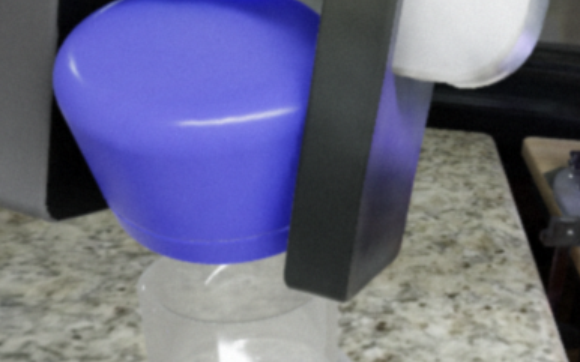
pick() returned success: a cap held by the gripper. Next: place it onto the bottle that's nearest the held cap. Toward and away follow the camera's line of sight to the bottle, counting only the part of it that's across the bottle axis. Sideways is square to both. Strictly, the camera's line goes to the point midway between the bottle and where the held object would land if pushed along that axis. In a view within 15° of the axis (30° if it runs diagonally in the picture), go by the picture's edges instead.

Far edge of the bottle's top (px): (241, 233)
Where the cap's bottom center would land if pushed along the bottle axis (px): (247, 269)
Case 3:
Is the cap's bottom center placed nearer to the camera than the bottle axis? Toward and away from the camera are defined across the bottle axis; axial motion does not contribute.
No
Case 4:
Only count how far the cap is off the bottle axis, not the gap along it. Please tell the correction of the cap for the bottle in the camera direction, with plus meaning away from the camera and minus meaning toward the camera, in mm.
-2 mm
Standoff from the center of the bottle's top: 14 mm
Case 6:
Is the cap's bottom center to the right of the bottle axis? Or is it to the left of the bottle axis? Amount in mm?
Right, 1 mm
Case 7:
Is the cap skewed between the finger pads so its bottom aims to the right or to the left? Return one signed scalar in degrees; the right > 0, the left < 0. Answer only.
+0.1
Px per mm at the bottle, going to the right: 7.9
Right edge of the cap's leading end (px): (358, 158)
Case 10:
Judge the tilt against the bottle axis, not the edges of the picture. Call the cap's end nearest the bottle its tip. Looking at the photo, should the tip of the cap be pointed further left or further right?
It should be pointed further left.
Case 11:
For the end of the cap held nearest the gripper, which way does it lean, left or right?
left
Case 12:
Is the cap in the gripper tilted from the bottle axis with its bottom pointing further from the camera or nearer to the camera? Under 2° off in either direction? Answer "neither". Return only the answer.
Further
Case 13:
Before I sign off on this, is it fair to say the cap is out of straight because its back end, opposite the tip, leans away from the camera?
No
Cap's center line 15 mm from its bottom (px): (213, 77)
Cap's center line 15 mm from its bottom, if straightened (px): (234, 55)
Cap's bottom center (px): (241, 173)
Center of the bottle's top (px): (243, 275)
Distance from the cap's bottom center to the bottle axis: 2 mm
